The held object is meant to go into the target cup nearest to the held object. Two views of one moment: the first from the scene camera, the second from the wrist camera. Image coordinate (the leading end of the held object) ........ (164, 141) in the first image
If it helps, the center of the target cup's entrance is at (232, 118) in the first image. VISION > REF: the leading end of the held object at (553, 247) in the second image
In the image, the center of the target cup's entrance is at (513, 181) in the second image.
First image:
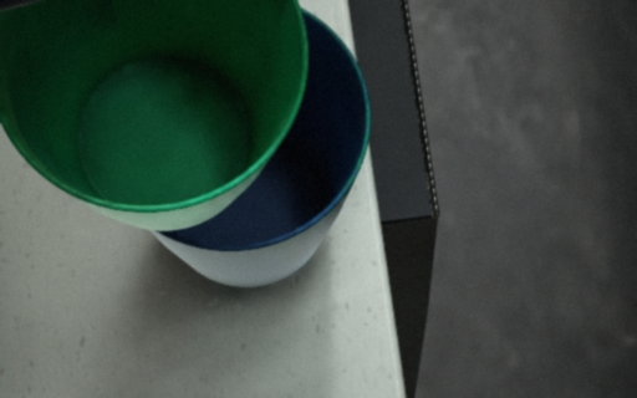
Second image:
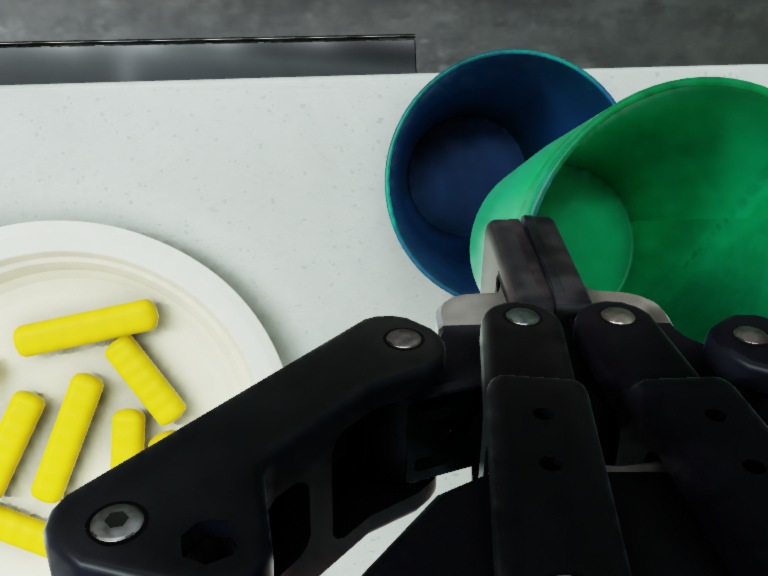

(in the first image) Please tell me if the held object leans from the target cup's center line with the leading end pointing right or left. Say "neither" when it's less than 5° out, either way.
neither

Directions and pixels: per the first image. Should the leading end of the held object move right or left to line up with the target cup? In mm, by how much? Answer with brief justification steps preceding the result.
Leading end at (164, 141), target cup at (232, 118)
Gap along the axis ≈ 12.1 mm
Pushed straight in, it lands at (168, 156)
Its miss has a component of 70.3 px left
Scale that way ≈ 3.53 px/mm
Offset = 70.3 / 3.53 = 19.9 mm
Final answer: 19.9 mm right

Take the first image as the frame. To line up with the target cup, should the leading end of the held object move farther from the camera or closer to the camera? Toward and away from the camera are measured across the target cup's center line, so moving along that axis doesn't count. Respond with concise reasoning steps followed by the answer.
The first image: leading end at (164, 141), target cup at (232, 118)
The second image: leading end at (553, 247), target cup at (513, 181)
Let g be the gap along the axis, d the offset away from the first image's camera, and s the offset to the right in the first image
s ≈ -19.9 mm
In the first image it looks -3.3 mm out along the axis: 0.36 g + 0.93 d + 0.04 s = -3.3
In the second image it looks 14.0 mm out along the axis: 0.23 g - 0.95 d - 0.21 s = 14.0
Solving: g = 12.2 mm, d = -7.4 mm
Final answer: Farther

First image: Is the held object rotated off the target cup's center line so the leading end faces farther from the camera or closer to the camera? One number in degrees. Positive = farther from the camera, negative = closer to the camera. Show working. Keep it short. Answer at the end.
If it were straight, the held object would be seen about 21° from end-on
It's seen about 15° from end-on
Its back end leans 21 - 15 = 6° closer to the camera, so its leading end points farther from the camera
Final answer: 6
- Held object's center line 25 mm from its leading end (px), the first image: (159, 117)
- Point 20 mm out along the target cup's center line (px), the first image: (227, 92)
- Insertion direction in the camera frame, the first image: [0.02, 0.32, 0.95]
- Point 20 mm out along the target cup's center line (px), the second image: (529, 183)
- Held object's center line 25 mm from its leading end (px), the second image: (587, 254)
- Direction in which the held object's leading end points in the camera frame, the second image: [-0.17, -0.12, 0.98]
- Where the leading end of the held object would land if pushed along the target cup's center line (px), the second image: (542, 243)
